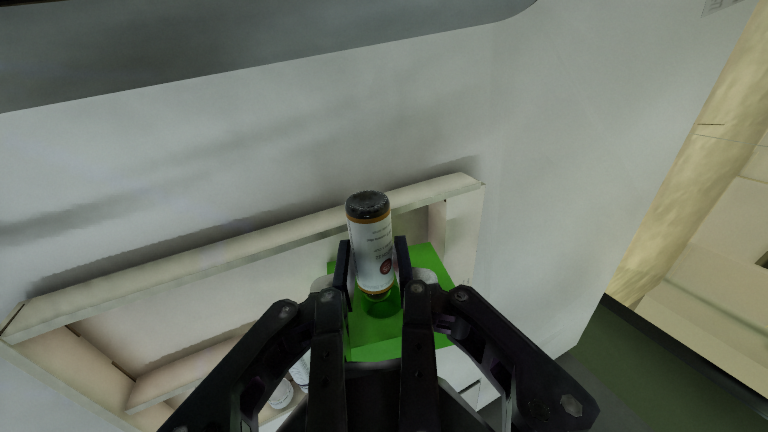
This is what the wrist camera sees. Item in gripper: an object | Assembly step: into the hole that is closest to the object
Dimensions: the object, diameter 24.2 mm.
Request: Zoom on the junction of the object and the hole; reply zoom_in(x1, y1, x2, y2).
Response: zoom_in(280, 190, 470, 380)
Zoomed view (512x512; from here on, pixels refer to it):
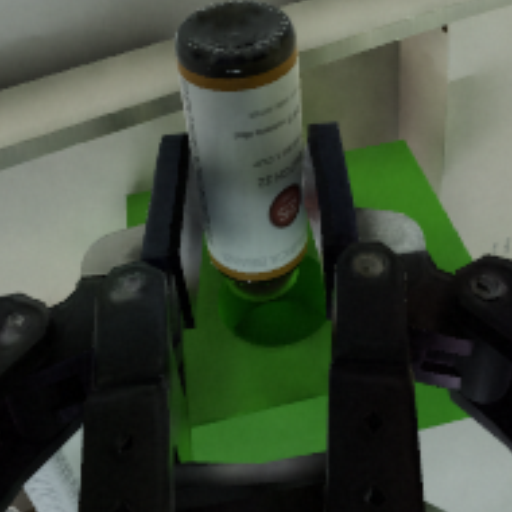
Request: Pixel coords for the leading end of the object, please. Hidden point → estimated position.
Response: (261, 270)
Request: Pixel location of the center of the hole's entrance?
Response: (276, 294)
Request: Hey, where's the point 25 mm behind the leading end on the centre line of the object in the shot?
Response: (253, 196)
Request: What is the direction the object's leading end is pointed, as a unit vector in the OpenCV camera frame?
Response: [0.06, 0.83, 0.55]
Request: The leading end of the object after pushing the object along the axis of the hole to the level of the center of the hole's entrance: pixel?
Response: (263, 282)
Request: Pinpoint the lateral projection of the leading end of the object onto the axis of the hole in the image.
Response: (274, 283)
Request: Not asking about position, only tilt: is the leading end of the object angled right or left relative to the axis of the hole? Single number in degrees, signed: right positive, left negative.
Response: -1
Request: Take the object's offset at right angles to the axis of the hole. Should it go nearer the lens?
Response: Yes
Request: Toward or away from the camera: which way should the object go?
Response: Toward the camera
